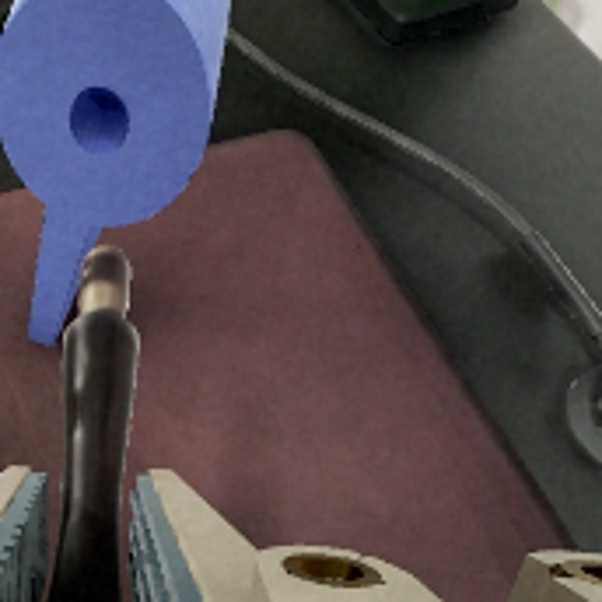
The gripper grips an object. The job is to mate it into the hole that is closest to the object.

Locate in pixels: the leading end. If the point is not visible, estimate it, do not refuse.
(106, 263)
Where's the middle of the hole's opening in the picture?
(99, 122)
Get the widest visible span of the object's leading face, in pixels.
46 px
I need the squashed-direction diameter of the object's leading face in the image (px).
42 px
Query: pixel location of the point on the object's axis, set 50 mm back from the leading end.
(92, 448)
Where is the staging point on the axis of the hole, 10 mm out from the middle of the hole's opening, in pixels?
(91, 151)
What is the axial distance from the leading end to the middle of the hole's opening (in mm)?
32.3 mm
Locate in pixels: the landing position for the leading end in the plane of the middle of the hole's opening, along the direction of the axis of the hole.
(128, 167)
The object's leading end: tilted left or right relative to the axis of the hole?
Left
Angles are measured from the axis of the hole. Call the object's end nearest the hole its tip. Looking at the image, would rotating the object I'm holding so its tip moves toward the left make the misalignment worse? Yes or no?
Yes
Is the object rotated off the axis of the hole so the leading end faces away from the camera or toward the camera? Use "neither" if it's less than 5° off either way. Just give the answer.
neither
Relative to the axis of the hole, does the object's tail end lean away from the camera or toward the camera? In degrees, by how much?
Toward, 3°
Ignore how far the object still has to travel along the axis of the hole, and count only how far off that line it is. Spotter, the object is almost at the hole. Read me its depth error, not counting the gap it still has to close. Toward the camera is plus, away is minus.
-7.1 mm
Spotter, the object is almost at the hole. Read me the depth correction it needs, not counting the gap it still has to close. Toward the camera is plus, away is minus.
+7.1 mm
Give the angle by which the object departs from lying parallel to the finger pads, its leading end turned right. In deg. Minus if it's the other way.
2
